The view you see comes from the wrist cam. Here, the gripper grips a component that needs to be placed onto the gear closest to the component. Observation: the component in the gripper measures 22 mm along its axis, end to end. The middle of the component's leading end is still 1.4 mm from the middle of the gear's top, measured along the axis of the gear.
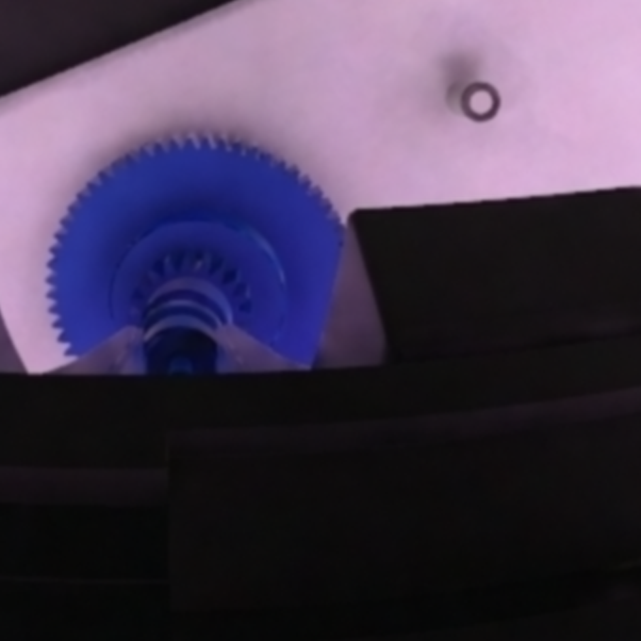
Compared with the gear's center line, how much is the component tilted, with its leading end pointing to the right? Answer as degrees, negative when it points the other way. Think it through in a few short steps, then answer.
Leading end at x=181, y=340
10 mm back along its center line: x=181, y=357
If it were straight, that would be at x=175, y=357
The difference has a component of 5.0 px to the right
At about 6.37 px/mm, that's 5.0 / 6.37 = 0.8 mm
Its back end leans asin(0.8 / 10) = 5° that way, so its leading end points to the left
Final answer: -5
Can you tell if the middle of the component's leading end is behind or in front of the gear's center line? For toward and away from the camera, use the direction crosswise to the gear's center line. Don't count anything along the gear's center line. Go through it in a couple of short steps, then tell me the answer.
Leading end at x=181, y=340, gear at x=183, y=333
Gap along the axis ≈ 1.4 mm
Pushed straight on, it lands at x=182, y=338
Its miss has a component of 5.2 px away from the viewer
Scale that way ≈ 5.55 px/mm
Offset = 5.2 / 5.55 = 0.9 mm
Final answer: behind
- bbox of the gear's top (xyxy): [139, 289, 229, 375]
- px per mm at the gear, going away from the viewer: 5.6
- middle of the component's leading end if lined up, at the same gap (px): x=183, y=335
